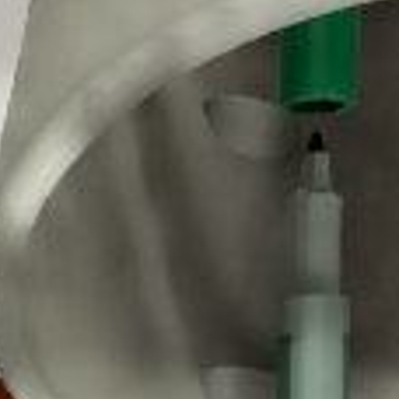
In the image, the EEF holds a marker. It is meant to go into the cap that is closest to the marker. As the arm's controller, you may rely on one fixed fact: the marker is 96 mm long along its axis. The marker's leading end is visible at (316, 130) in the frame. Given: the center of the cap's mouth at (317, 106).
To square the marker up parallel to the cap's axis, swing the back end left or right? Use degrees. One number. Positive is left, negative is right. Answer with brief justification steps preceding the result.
Leading end at (316, 130)
30 mm back along its center line: (312, 362)
If it were straight, that would be at (310, 362)
The difference has a component of 1.8 px right
At about 7.31 px/mm, that's 1.8 / 7.31 = 0.2 mm
Its back end leans asin(0.2 / 30) = 0° that way
Answer: 0
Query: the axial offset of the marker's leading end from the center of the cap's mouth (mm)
2.6 mm
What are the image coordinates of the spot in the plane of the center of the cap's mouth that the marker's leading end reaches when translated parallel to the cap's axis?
(316, 109)
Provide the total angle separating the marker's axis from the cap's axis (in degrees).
0 degrees
